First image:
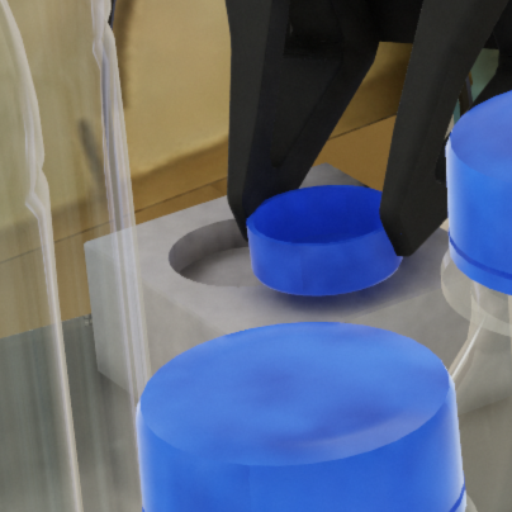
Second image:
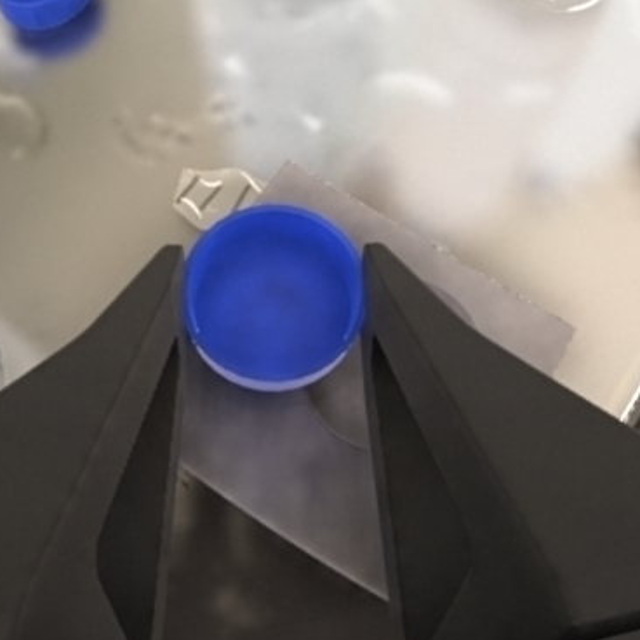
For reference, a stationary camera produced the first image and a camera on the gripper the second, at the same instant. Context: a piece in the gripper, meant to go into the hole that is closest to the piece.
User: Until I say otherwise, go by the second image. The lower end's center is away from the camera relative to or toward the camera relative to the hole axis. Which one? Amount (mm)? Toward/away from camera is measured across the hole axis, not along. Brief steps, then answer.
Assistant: The second image: lower end at (272,308), hole at (394,361)
The first image: lower end at (327,267), hole at (249,250)
Let g be the gap along the axis, d the offset away from the second image's camera, and s the offset to the right in the second image
s ≈ -22.4 mm
In the second image it looks -3.6 mm out along the axis: 0.27 g + 0.91 d + 0.31 s = -3.6
In the first image it looks -4.6 mm out along the axis: 0.9 g - 0.32 d + 0.29 s = -4.6
Solving: g = 3.1 mm, d = 2.8 mm
Final answer: Away, 2.8 mm

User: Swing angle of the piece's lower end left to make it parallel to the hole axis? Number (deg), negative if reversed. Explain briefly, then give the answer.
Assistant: Lower end at (272,308)
10 mm back along its center line: (273,291)
If it were straight, that would be at (272,290)
The difference has a component of 1.6 px right
At about 6.33 px/mm, that's 1.6 / 6.33 = 0.3 mm
Its back end leans asin(0.3 / 10) = 2° that way, so its lower end points left
Final answer: -2

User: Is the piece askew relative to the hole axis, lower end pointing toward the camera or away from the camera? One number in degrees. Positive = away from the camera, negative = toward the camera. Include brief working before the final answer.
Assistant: If it were straight, the piece would be seen about 17° from end-on
It's seen about 16° from end-on
Its back end leans 17 - 16 = 1° toward the camera, so its lower end points away from the camera
Final answer: 1

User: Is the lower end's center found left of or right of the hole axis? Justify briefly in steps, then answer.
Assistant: Lower end at (272,308), hole at (394,361)
Gap along the axis ≈ 3.0 mm
Pushed straight in, it lands at (272,313)
Its miss has a component of 130.1 px left
Scale that way ≈ 5.81 px/mm
Offset = 130.1 / 5.81 = 22.4 mm
Final answer: Left
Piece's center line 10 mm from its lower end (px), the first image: (323,219)
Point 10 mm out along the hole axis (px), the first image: (245,204)
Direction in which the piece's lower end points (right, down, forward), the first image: [0.08, 0.91, 0.41]
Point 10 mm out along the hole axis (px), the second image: (403,347)
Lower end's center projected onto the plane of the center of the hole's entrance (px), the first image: (329,281)
